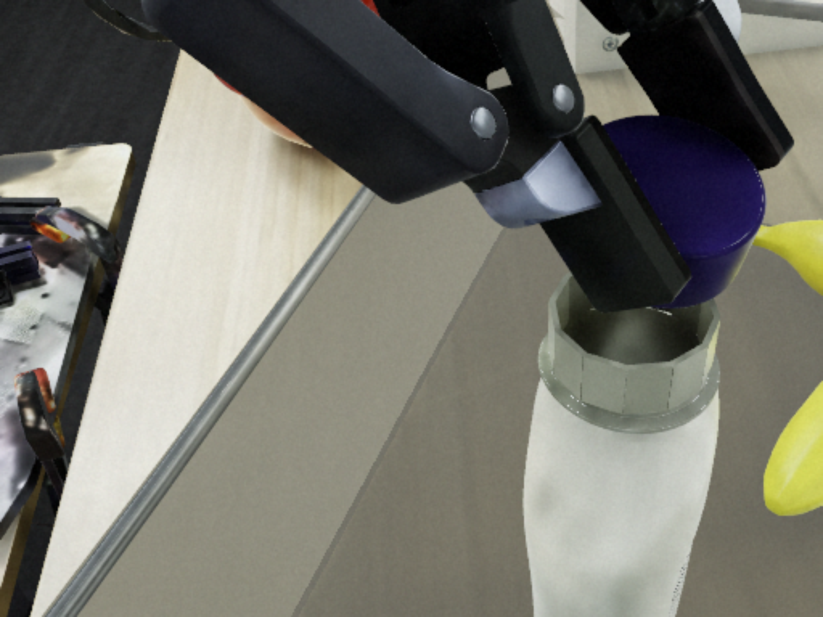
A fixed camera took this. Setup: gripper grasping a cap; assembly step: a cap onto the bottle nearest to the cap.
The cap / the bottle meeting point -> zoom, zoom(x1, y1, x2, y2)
zoom(463, 110, 823, 470)
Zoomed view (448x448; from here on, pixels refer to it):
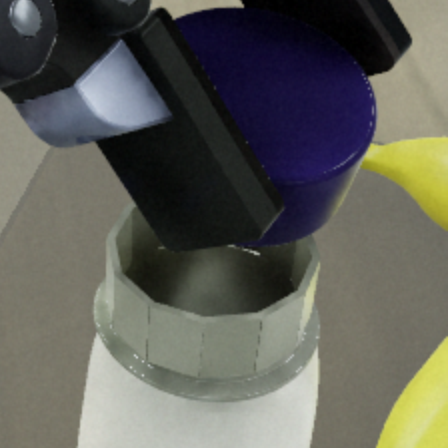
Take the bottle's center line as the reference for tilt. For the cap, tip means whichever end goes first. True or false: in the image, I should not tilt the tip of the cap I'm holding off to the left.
True
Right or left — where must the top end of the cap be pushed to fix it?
It must be pushed to the left.
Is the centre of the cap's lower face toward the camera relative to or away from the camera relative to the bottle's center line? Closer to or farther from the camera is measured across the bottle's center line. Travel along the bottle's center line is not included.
away
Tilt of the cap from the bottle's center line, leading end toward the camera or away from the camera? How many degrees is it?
away, 9.7°
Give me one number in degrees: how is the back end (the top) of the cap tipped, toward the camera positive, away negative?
+9.7°
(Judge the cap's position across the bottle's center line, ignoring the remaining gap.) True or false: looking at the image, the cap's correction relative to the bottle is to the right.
False
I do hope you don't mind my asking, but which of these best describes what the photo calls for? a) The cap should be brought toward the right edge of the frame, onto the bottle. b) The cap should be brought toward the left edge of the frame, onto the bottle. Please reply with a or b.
b
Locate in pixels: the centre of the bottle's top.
[212, 247]
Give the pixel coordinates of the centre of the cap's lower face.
[229, 155]
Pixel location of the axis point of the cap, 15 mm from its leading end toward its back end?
[253, 98]
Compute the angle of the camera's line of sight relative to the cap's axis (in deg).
42.7°
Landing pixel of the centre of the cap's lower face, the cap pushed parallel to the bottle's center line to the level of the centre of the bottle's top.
[225, 191]
